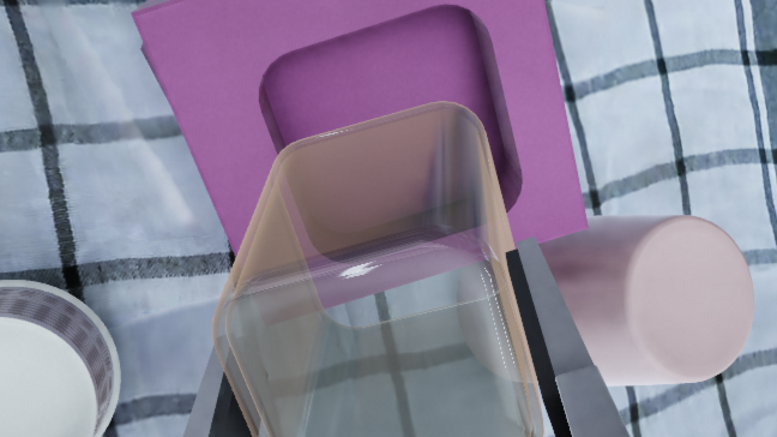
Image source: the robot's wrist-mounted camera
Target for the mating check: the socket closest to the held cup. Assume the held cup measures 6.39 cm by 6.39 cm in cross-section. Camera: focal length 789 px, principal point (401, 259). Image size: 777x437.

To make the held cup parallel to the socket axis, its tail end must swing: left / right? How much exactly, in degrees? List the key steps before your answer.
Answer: Leading end at (396, 223)
50 mm back along its center line: (390, 297)
If it were straight, that would be at (417, 305)
The difference has a component of 23.9 px left
At about 4.19 px/mm, that's 23.9 / 4.19 = 5.7 mm
Its tail end leans asin(5.7 / 50) = 7° that way, so its leading end points right
Answer: Right, 7°
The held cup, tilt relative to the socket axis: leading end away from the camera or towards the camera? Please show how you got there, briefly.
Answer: Leading end at (396, 223)
50 mm back along its center line: (390, 297)
If it were straight, that would be at (417, 305)
The difference has a component of 14.4 px towards the camera
At about 3.66 px/mm, that's 14.4 / 3.66 = 3.9 mm
Its tail end leans asin(3.9 / 50) = 4° that way, so its leading end points away from the camera
Answer: Away
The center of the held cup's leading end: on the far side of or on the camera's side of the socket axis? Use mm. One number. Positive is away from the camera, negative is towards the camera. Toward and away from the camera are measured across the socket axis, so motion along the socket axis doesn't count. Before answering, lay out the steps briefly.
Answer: Leading end at (396, 223), socket at (396, 142)
Gap along the axis ≈ 12.3 mm
Pushed straight in, it lands at (392, 207)
Its miss has a component of 61.5 px away from the camera
Scale that way ≈ 3.1 px/mm
Offset = 61.5 / 3.1 = 19.8 mm
Answer: 19.8
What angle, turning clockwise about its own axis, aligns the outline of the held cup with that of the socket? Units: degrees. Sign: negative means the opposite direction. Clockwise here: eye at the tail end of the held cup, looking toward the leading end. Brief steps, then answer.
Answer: Across its leading end, its midline runs from (295, 250) to (501, 195)
Matched to the socket, that would run from (295, 250) to (501, 195)
So it's rolled about 0°
Answer: 0
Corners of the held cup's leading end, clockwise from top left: (258, 150), (475, 89), (526, 291), (328, 340)
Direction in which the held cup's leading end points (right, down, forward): [0.02, -0.39, 0.92]
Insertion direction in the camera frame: [-0.11, -0.43, 0.90]
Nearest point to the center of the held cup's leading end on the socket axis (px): (400, 155)
